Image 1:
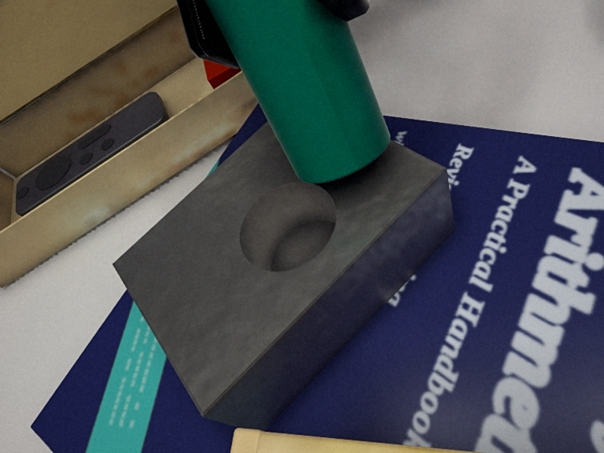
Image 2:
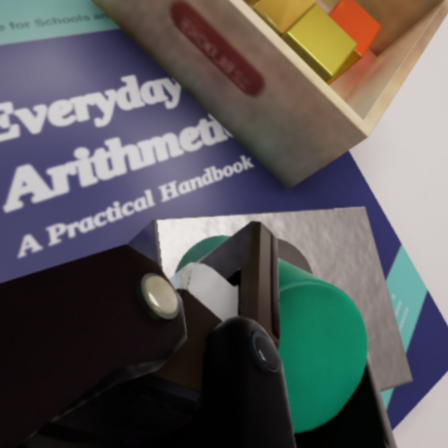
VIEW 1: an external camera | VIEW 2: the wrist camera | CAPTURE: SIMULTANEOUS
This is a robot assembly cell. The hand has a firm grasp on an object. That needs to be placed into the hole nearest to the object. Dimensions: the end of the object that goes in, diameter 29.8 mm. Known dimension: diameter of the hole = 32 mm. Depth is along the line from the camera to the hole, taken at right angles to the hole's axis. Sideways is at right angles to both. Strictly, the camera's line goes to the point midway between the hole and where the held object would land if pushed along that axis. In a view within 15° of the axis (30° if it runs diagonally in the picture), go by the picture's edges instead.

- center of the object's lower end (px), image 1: x=342, y=156
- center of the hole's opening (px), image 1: x=286, y=224
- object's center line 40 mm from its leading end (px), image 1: x=282, y=21
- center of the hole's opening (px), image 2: x=277, y=282
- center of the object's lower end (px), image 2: x=219, y=281
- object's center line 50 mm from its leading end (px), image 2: x=282, y=338
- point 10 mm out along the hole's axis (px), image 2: x=292, y=277
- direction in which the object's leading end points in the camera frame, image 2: [-0.34, 0.01, 0.94]
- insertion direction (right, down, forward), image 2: [-0.46, 0.38, 0.80]
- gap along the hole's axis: 7.0 mm
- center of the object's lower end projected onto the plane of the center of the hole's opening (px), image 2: x=210, y=285
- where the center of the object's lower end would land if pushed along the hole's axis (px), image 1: x=349, y=170
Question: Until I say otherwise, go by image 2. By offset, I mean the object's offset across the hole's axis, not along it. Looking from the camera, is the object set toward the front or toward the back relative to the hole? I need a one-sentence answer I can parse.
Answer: It is set toward the front.
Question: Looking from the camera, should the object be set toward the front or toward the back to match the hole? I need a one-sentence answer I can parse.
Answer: It should be set toward the back.
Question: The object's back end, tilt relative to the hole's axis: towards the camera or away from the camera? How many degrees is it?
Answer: towards, 14°
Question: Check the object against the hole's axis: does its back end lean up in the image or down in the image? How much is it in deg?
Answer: down, 19°
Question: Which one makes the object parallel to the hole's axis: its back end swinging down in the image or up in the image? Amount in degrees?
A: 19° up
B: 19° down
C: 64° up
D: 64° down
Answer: A
